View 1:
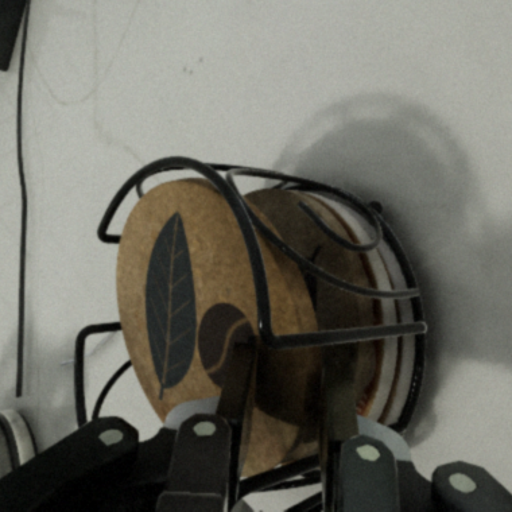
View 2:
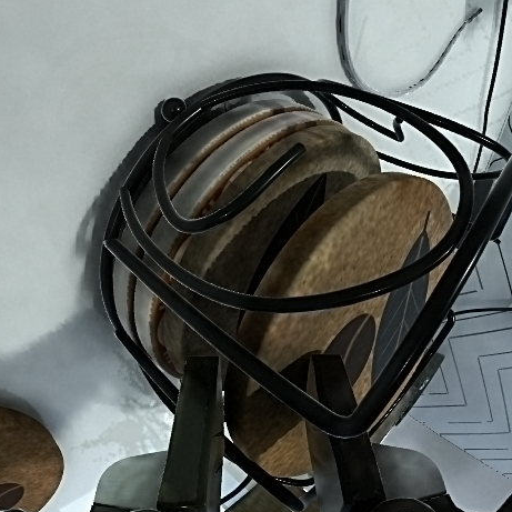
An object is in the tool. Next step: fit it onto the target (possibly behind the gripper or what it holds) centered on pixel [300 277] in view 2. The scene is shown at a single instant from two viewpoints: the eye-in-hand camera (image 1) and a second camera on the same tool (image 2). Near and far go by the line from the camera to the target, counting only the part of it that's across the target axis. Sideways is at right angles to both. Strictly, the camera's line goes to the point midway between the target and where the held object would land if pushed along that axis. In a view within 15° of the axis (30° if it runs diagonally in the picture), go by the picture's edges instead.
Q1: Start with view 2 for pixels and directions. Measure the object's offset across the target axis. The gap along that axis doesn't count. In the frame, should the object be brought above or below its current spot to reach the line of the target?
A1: Above
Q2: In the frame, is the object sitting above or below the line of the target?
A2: Below
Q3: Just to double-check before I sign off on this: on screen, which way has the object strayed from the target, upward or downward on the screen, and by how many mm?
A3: Downward, 4.2 mm
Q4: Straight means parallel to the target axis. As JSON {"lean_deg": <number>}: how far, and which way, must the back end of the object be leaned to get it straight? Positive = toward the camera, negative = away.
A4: {"lean_deg": -16}
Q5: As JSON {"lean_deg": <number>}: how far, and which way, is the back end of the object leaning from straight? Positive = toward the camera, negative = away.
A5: {"lean_deg": 16}
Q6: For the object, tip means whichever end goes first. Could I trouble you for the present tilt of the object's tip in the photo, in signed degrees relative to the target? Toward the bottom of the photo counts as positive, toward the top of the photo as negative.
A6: +5°
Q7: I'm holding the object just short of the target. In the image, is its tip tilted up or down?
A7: Down
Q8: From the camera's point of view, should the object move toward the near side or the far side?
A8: Toward the far side.
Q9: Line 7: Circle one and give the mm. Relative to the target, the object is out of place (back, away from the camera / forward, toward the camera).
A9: Forward, toward the camera, 1.3 mm
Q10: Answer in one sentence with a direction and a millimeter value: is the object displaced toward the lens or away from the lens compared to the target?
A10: It is displaced 1.3 mm toward the lens.
